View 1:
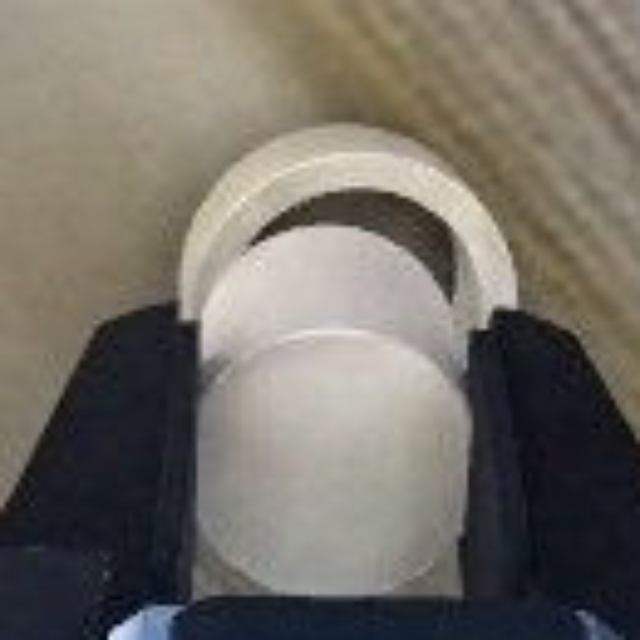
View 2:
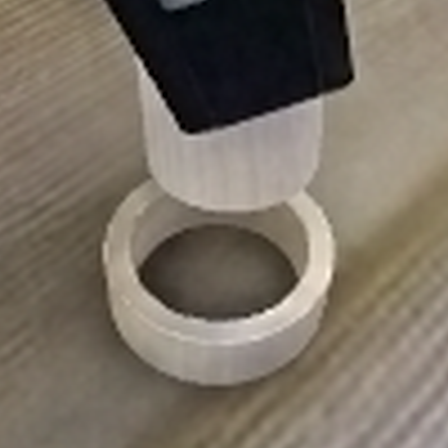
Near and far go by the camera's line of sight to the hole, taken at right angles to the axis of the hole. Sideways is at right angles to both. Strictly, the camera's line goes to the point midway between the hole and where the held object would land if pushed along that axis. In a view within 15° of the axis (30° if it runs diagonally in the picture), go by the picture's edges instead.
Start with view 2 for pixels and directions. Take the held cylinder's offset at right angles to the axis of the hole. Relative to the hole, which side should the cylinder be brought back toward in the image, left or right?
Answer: Left
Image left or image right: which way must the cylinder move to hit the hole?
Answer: Image left
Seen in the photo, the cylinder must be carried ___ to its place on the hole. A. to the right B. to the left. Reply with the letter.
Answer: B
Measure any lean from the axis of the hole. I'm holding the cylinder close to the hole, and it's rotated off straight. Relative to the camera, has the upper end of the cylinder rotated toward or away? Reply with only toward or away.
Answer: away
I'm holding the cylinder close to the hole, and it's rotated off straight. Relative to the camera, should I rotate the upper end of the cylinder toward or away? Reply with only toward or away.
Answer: toward
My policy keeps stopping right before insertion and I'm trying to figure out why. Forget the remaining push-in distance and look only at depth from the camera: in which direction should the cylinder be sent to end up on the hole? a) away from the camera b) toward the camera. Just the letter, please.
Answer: b
